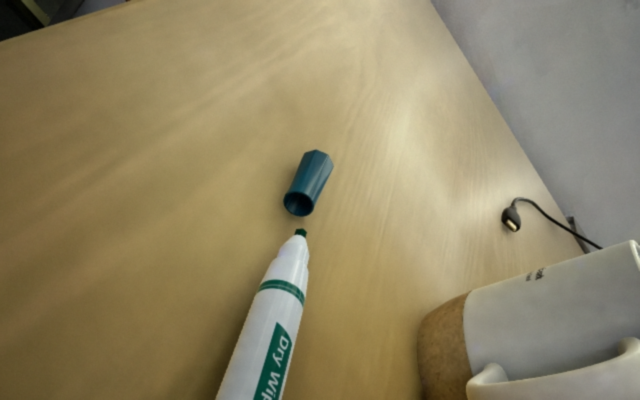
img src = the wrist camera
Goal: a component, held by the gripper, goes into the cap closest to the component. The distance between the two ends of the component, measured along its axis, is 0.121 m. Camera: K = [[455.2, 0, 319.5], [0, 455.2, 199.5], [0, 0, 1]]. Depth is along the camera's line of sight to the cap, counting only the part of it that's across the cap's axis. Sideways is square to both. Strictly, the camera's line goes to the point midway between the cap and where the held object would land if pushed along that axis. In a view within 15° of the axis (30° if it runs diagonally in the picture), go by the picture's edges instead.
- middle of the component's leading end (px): (300, 229)
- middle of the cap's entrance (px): (298, 204)
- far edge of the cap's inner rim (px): (294, 213)
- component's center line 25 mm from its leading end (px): (287, 271)
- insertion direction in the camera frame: [0.24, -0.58, 0.78]
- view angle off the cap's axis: 41°
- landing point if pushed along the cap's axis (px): (309, 208)

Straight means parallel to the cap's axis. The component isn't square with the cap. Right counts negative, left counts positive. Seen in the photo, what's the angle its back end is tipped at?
-4°
